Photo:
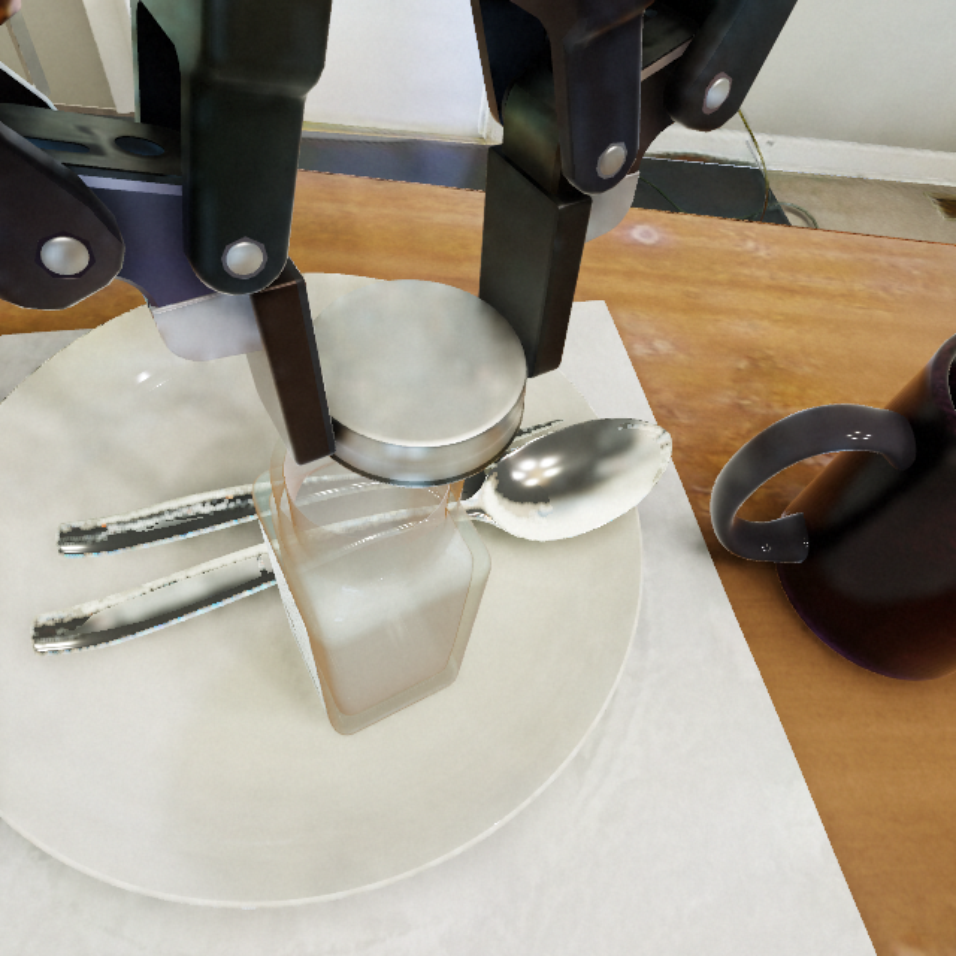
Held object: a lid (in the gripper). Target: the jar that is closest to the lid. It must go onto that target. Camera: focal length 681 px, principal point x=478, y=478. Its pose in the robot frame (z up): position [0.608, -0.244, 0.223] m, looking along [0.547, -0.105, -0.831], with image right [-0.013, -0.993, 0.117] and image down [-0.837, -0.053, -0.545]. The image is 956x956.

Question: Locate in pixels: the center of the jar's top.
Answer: x=369, y=464

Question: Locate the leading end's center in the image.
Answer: x=413, y=395

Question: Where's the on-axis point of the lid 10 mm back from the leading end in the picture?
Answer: x=415, y=360

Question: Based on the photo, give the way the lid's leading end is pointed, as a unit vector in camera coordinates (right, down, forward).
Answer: [-0.12, 0.54, 0.83]

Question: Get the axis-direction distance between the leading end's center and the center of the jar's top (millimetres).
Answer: 6.3 mm

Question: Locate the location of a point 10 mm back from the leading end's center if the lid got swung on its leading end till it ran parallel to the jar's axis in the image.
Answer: x=416, y=360

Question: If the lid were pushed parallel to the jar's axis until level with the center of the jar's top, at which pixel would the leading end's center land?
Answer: x=412, y=415

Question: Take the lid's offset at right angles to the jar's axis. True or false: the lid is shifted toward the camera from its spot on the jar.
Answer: False

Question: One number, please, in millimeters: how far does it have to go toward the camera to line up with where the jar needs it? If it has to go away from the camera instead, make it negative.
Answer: +12.4 mm

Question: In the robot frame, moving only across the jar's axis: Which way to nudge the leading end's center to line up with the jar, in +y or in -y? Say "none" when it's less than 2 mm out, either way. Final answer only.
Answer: +y

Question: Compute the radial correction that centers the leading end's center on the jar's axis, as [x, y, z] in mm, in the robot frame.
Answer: [-12.8, 7.9, 0.0]

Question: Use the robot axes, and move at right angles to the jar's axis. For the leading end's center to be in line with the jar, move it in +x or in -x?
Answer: -x

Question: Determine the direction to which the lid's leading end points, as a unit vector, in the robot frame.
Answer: [0.00, 0.00, -1.00]
